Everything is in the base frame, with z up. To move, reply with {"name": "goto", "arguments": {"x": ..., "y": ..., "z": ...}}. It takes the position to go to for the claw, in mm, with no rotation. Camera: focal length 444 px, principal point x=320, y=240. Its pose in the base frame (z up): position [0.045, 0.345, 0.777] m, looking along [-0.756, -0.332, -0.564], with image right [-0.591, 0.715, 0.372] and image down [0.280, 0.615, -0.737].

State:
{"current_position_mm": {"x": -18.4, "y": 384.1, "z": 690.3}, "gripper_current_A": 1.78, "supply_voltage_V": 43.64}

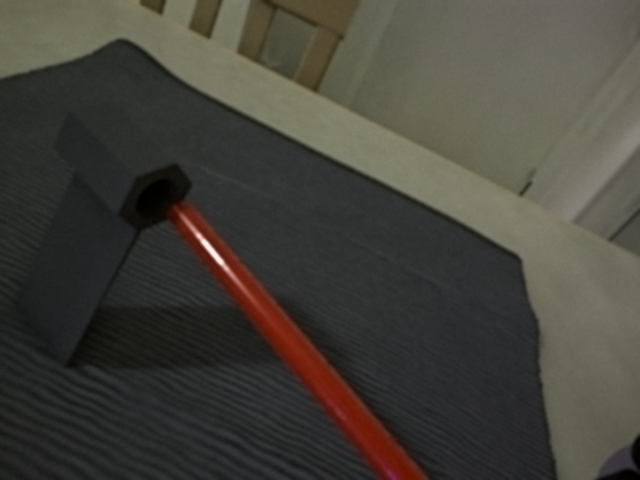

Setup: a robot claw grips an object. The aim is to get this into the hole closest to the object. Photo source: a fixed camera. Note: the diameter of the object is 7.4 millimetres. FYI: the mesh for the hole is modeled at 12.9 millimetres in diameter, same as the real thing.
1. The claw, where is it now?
{"x": -18.4, "y": 384.1, "z": 690.3}
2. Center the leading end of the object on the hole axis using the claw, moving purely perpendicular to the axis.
{"name": "goto", "arguments": {"x": -13.5, "y": 384.1, "z": 693.3}}
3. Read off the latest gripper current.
1.78 A
